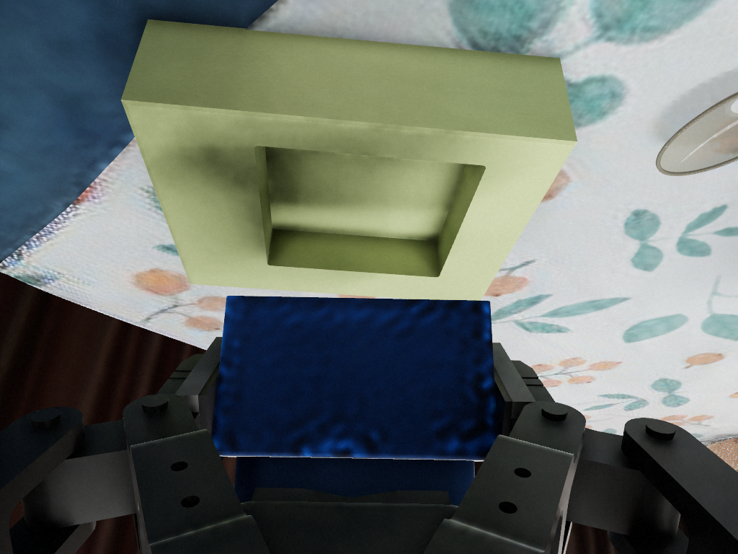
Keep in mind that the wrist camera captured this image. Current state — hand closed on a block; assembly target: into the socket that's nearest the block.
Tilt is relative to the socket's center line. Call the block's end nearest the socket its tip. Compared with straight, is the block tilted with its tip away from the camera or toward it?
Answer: It's tilted with its tip toward the camera.
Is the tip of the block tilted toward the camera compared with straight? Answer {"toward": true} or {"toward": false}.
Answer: {"toward": true}
